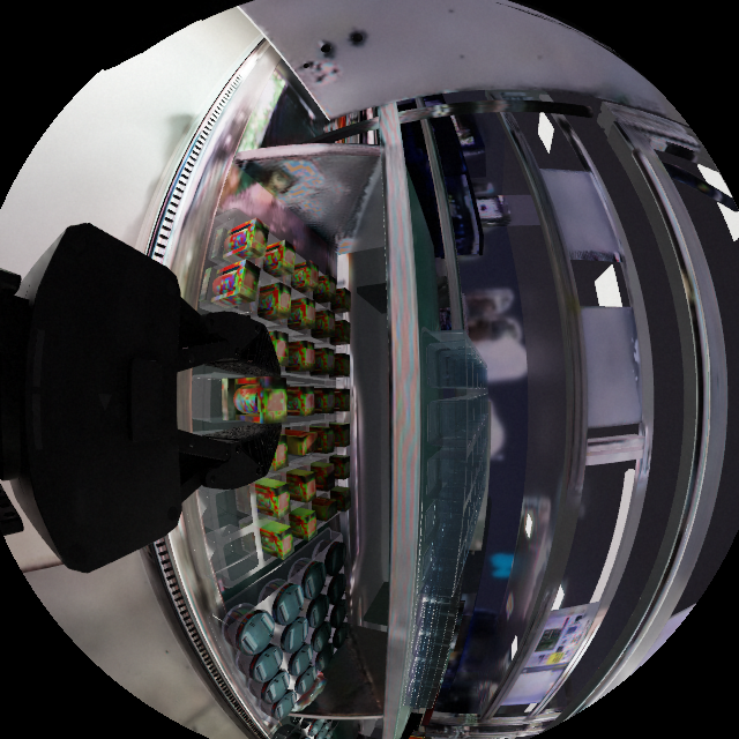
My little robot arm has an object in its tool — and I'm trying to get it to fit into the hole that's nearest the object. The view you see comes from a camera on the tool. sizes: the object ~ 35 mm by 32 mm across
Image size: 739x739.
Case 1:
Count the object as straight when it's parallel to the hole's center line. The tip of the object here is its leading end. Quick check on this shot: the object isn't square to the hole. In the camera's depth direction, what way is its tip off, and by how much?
Away from the camera, 11°
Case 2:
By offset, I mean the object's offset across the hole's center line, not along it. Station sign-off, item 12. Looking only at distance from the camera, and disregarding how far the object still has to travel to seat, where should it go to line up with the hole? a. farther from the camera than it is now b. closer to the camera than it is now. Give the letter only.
b
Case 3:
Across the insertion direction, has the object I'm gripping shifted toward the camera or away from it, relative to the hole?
It has shifted away from the camera.
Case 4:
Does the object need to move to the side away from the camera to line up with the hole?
No
